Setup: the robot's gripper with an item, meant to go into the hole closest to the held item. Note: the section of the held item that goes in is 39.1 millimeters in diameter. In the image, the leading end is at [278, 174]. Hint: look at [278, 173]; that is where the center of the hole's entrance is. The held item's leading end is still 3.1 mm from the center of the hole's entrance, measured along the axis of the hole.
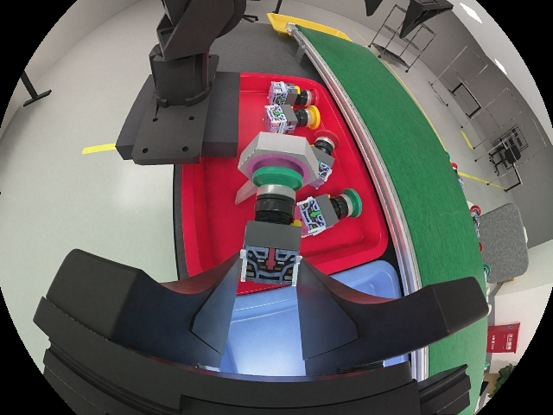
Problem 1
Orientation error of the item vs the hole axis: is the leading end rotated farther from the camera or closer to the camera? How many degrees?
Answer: Closer, 8°
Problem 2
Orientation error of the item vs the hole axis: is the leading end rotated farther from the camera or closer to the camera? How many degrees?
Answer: Closer, 8°
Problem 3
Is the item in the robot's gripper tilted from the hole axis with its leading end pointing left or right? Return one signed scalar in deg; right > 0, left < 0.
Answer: -1
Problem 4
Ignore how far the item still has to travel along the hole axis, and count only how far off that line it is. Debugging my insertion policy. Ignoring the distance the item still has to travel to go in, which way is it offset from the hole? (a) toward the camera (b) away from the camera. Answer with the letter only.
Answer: a
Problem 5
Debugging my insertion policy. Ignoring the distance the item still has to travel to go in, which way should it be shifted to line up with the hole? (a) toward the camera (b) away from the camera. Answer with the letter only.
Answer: b
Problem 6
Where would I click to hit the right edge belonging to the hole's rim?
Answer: [303, 176]
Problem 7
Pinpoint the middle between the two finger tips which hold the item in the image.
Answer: [267, 257]
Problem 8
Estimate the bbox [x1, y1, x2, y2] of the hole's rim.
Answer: [252, 157, 304, 186]
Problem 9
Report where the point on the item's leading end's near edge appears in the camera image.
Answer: [279, 164]
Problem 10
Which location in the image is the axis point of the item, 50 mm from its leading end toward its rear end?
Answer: [271, 239]
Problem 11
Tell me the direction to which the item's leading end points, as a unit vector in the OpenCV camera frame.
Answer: [0.10, -0.96, 0.25]
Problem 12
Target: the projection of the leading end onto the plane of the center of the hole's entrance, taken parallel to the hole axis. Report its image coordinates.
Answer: [278, 171]
